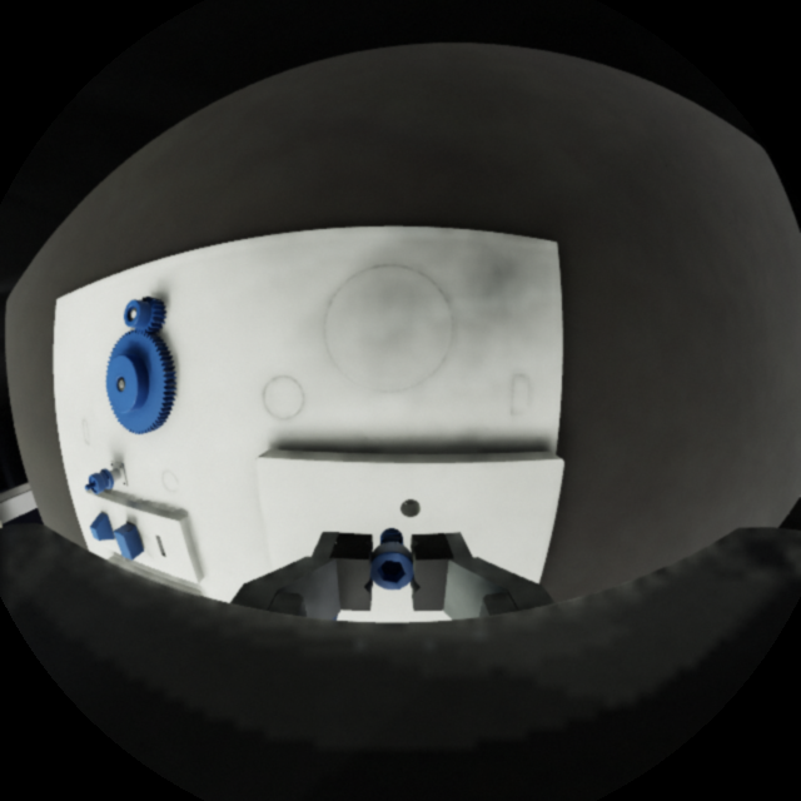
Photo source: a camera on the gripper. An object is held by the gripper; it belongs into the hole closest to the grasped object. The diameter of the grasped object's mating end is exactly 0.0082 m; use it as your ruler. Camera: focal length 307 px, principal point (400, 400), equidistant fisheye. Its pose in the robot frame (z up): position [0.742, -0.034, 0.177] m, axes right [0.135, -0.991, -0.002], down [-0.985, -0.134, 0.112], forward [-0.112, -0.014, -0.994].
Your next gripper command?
Tilt the object's rear end 12° away from the viewer, pivoting on its leading end. Move the object 8 mm to the right and 4 mm away from the viewer. Then guide it straight in.
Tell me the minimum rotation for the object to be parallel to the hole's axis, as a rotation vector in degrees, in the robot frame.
[0, -12, 0]
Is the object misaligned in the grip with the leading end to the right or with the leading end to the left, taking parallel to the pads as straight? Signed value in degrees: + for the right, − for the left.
1
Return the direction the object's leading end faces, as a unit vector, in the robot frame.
[-0.20, 0.00, -0.98]
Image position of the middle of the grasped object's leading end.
(391, 537)
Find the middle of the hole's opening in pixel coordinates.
(410, 508)
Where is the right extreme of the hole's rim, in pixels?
(420, 508)
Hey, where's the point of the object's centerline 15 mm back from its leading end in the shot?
(391, 553)
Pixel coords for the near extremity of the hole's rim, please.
(410, 499)
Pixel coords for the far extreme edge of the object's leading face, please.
(391, 548)
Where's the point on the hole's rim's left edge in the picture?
(400, 508)
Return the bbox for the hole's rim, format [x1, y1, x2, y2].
[400, 499, 420, 516]
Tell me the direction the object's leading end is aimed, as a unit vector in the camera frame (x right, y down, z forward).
[-0.02, 0.09, 1.00]
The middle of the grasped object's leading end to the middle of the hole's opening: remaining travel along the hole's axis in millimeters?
32 mm
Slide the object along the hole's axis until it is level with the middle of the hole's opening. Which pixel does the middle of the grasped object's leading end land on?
(393, 501)
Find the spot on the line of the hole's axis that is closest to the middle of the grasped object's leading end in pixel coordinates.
(413, 545)
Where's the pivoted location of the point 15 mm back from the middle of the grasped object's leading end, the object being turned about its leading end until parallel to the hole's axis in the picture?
(390, 561)
